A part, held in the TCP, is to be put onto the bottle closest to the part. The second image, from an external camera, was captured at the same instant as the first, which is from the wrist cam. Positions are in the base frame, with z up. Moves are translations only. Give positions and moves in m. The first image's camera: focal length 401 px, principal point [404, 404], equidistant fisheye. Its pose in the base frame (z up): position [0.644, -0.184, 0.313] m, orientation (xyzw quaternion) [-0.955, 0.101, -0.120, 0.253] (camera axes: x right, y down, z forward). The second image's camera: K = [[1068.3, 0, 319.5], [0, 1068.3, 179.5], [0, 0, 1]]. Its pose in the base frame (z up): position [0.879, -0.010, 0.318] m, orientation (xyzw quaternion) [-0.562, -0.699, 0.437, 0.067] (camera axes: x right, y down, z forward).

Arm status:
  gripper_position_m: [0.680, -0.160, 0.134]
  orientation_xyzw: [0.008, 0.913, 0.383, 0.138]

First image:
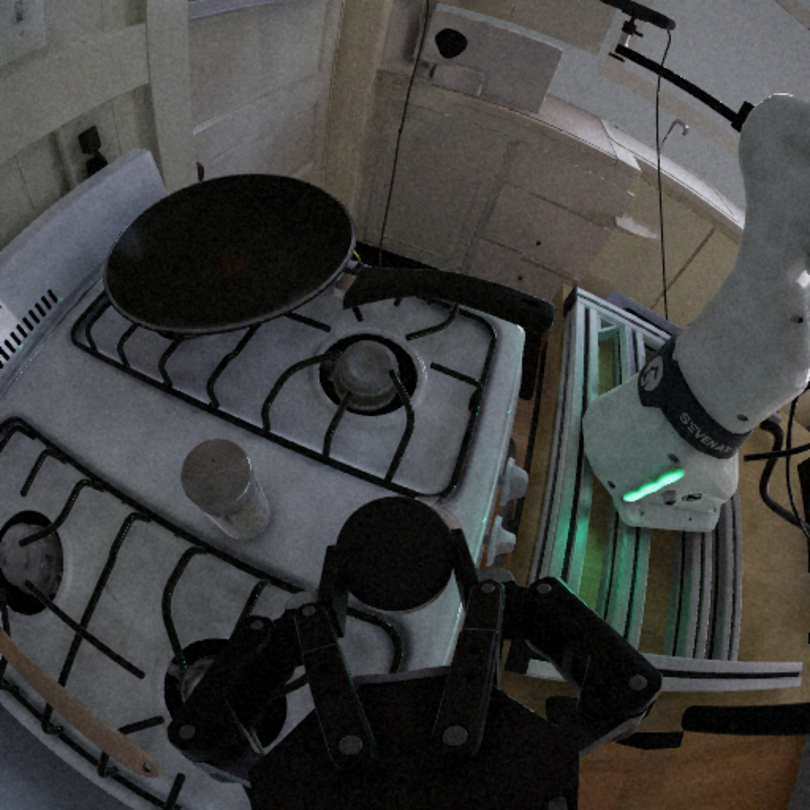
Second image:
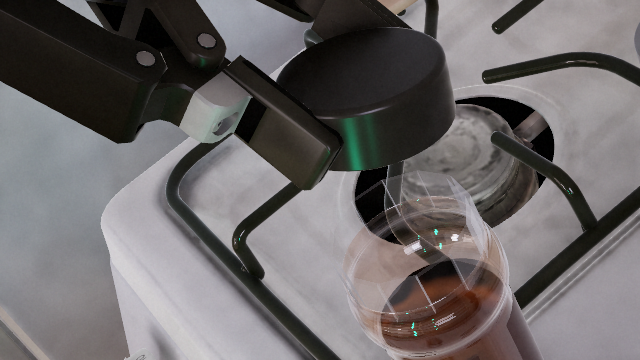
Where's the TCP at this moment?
[0.680, -0.160, 0.134]
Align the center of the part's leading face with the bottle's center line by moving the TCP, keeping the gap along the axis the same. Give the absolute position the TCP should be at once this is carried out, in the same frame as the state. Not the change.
[0.704, -0.150, 0.134]
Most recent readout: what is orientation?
[0.008, 0.913, 0.383, 0.138]
